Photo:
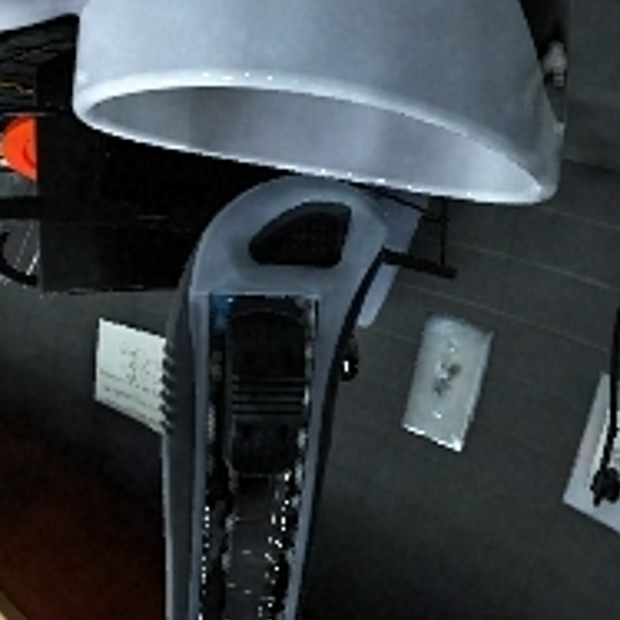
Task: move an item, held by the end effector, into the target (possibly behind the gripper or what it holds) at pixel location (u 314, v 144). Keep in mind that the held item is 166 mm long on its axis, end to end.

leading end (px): (309, 176)
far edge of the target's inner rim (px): (311, 169)
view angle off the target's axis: 80.5°
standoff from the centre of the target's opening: 5.2 mm
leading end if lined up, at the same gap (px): (311, 170)
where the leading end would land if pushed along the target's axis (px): (312, 152)

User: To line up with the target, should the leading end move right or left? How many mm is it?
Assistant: 0.3 mm right

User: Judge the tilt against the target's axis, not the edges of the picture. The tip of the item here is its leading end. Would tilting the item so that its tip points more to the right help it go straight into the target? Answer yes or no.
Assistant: yes

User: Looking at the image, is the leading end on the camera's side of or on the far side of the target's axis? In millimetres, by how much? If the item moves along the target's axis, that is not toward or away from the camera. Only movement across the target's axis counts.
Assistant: Unclear from this view: probably between 7.0 mm to the far side and 24.0 mm to the far side. I'd look again from closer, or from another side.

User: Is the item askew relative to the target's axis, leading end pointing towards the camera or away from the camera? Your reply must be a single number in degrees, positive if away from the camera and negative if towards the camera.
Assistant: 1.2
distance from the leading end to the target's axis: 11.4 mm
